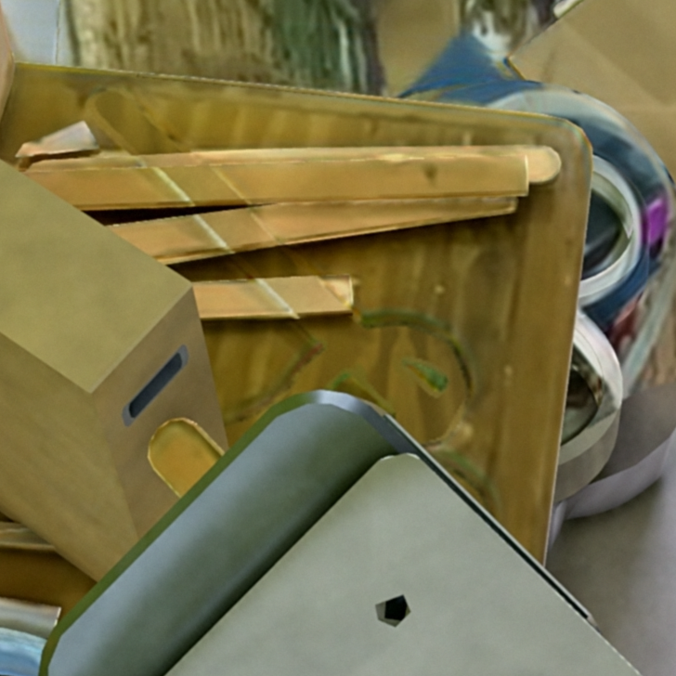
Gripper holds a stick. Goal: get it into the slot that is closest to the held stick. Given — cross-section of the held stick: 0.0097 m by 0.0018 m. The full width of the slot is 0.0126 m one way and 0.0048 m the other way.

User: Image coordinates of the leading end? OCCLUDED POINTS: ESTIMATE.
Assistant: [158, 428]

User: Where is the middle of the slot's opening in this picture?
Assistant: [155, 385]

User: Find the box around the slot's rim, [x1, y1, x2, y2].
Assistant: [127, 350, 183, 421]

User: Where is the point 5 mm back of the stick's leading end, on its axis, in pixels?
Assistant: [179, 450]

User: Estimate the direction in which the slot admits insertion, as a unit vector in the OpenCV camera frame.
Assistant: [-0.77, -0.51, 0.37]

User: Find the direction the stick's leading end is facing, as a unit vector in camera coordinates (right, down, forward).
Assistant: [-0.65, -0.68, 0.34]

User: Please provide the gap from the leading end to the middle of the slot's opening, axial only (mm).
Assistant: 8.4 mm

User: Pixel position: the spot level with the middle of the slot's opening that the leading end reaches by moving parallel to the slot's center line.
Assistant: [118, 401]

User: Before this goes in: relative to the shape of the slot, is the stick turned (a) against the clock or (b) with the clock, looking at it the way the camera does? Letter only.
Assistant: a

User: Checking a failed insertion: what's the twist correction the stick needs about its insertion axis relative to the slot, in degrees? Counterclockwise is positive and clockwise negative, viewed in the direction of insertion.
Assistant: -26°

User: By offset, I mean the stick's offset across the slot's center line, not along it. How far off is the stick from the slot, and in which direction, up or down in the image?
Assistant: 5.3 mm down

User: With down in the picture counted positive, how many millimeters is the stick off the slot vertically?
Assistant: 5.3 mm

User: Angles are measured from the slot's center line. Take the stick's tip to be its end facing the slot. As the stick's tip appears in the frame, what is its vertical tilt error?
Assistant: Tip tilted up

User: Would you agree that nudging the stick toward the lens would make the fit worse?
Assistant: Yes
